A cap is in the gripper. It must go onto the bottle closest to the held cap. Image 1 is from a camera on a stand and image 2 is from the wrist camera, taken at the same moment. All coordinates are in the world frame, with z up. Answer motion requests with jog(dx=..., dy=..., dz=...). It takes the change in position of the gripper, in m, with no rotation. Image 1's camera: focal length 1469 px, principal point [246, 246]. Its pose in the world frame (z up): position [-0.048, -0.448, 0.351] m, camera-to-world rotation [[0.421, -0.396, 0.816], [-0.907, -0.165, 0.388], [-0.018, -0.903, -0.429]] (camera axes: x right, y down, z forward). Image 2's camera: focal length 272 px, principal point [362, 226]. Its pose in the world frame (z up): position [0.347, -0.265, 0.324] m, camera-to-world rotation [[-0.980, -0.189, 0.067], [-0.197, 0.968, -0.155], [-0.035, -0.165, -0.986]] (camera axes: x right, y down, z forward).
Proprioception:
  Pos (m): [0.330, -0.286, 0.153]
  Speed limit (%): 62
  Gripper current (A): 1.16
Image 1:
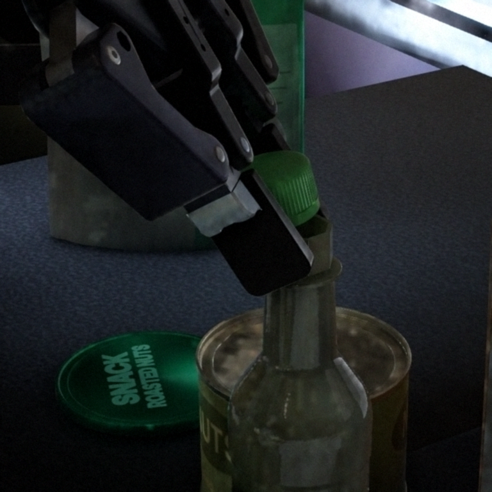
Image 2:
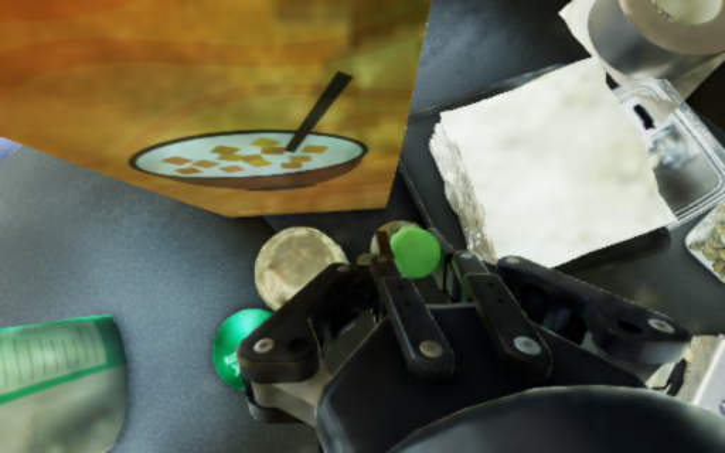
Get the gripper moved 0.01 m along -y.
jog(dx=0.000, dy=-0.010, dz=0.000)
